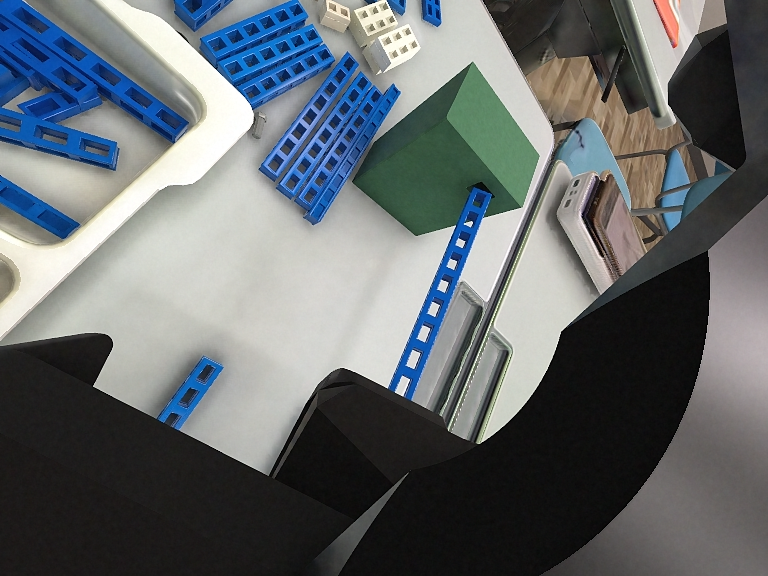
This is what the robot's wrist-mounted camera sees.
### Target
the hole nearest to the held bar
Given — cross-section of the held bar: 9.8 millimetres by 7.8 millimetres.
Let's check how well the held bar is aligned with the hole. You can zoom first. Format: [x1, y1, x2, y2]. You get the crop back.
[430, 150, 530, 250]
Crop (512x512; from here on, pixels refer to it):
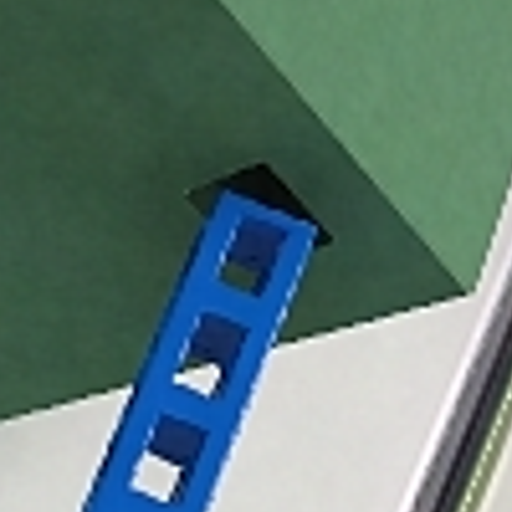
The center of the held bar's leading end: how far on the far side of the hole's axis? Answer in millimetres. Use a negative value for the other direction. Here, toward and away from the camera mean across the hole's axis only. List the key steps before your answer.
Leading end at (256, 230), hole at (258, 217)
Gap along the axis ≈ 3.7 mm
Pushed straight in, it lands at (268, 200)
Its miss has a component of 19.1 px closer to the camera
Scale that way ≈ 7.01 px/mm
Offset = 19.1 / 7.01 = 2.7 mm
So: -2.7
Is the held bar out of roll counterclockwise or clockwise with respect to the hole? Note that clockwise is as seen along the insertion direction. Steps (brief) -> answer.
Across its leading end, its midline runs from (209, 210) to (304, 249)
Matched to the hole, that would run from (226, 197) to (285, 262)
So it's rolled about 33° counterclockwise
So: Counterclockwise
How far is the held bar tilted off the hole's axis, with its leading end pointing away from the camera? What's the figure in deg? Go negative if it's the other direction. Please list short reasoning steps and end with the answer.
If it were straight, the held bar would be seen about 51° from end-on
It's seen about 51° from end-on
Its rear end leans 51 - 51 = 0°
So: 0
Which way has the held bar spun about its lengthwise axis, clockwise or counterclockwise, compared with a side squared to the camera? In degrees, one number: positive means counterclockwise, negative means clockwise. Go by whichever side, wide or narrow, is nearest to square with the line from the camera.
-6
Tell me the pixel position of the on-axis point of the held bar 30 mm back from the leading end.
(153, 485)
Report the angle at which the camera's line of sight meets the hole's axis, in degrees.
51°
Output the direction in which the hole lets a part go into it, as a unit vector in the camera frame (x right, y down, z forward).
[0.40, -0.87, 0.30]
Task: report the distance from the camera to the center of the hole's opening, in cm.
16.9 cm
